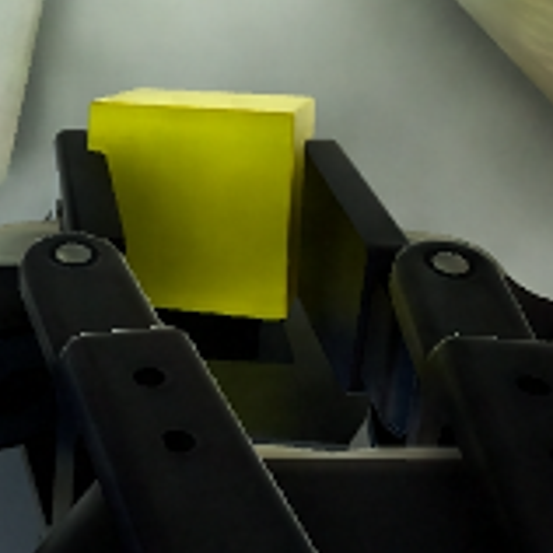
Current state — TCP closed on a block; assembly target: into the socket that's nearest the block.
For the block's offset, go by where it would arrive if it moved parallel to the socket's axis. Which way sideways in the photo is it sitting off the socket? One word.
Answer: right
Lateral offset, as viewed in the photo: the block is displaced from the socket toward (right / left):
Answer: Right
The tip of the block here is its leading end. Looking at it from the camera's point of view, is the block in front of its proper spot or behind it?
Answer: front
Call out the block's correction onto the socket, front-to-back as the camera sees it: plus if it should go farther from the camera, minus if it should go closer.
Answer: +6 mm
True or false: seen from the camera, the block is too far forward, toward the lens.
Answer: True
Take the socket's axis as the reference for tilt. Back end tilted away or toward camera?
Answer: away
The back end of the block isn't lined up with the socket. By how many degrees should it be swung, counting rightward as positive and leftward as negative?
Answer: +2.9°
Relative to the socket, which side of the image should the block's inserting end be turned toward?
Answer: Left
